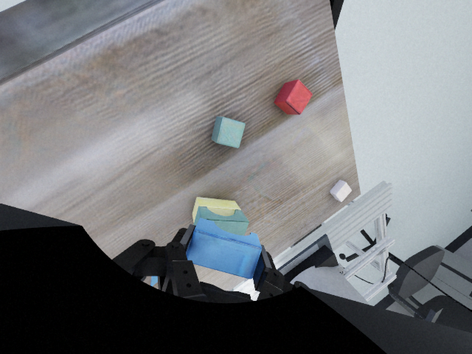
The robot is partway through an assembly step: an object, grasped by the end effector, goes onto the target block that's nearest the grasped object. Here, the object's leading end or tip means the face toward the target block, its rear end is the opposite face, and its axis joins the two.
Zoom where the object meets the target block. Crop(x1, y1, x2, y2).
crop(150, 160, 280, 290)
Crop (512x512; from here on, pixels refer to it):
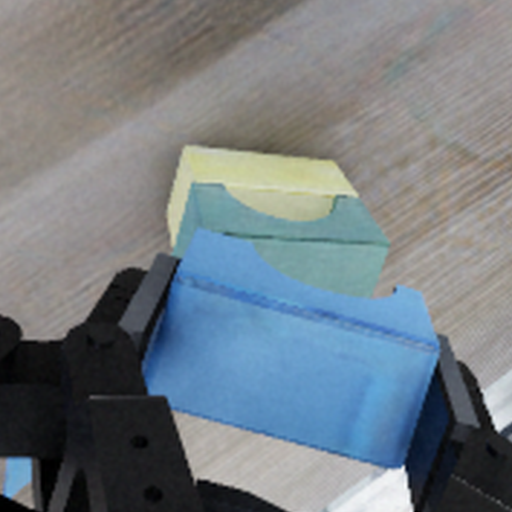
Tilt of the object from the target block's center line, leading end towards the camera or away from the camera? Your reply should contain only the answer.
Away
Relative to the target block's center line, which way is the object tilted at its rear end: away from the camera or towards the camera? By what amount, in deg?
20.4° towards
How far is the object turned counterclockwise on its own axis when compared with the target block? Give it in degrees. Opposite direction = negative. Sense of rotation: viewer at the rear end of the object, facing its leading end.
-3.9
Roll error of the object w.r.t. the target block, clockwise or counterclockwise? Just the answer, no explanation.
Clockwise
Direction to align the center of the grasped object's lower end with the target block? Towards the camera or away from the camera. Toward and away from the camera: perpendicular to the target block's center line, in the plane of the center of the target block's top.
Away
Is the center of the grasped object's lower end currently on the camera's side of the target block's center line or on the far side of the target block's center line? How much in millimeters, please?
12.6 mm to the camera's side
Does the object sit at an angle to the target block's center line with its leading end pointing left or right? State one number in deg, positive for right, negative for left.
9.8
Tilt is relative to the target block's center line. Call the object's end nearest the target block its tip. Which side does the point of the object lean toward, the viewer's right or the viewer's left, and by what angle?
The viewer's right, 9.8°
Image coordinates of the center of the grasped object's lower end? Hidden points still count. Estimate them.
(293, 313)
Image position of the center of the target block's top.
(290, 280)
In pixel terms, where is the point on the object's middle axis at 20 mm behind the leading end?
(292, 352)
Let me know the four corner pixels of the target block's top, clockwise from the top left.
(203, 231), (392, 243), (365, 322), (180, 320)
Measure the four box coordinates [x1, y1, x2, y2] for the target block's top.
[180, 231, 392, 322]
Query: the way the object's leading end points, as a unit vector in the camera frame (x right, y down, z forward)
[-0.05, -0.08, 1.00]
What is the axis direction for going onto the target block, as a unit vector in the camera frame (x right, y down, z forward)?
[-0.32, -0.34, 0.88]
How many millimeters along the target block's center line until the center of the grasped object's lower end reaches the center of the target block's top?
26.8 mm
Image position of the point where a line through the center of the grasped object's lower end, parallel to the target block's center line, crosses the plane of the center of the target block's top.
(269, 253)
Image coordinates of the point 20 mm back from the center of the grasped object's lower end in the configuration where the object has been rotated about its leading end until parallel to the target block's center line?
(316, 370)
